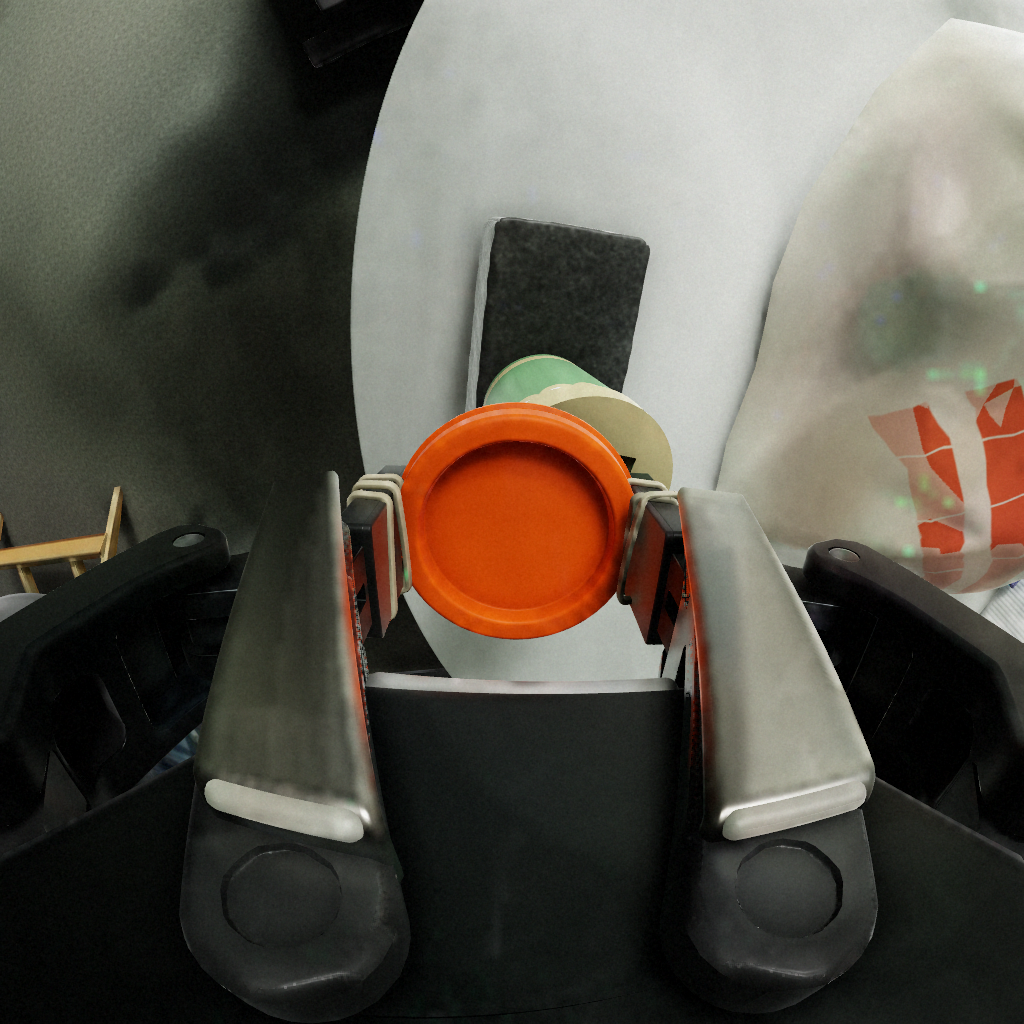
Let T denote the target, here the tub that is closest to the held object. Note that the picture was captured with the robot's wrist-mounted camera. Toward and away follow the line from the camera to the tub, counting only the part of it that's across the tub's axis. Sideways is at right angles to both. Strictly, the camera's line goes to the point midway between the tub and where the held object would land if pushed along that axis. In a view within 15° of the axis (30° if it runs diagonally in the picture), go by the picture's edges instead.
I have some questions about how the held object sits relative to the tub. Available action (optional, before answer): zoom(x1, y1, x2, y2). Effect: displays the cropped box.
zoom(170, 250, 750, 830)
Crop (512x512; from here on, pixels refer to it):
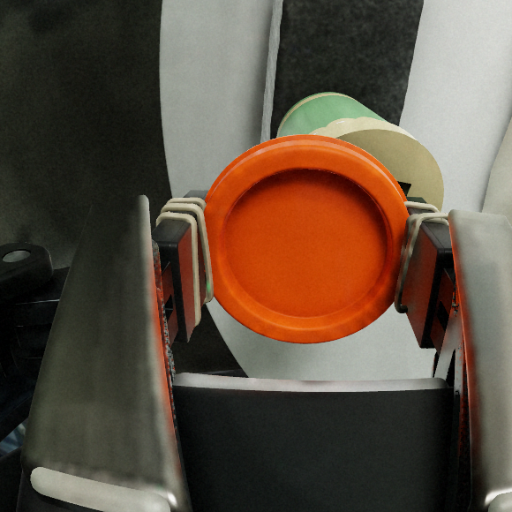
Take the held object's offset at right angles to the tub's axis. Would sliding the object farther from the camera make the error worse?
No
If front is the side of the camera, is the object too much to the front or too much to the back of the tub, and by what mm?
Too much to the front, 6.7 mm.
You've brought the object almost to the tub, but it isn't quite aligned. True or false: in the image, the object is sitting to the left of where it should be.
True
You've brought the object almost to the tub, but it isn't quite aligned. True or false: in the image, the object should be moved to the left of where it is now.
False
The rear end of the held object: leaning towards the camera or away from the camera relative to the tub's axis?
Towards
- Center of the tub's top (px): (365, 210)
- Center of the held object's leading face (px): (305, 242)
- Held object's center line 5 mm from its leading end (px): (305, 250)
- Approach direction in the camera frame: [-0.16, -0.55, 0.82]
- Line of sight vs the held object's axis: 22 deg
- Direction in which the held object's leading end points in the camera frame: [0.01, -0.36, 0.93]
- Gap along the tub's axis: 12.2 mm
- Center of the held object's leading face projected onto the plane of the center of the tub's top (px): (298, 215)
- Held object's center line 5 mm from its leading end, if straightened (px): (309, 255)
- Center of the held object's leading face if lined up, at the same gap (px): (379, 236)
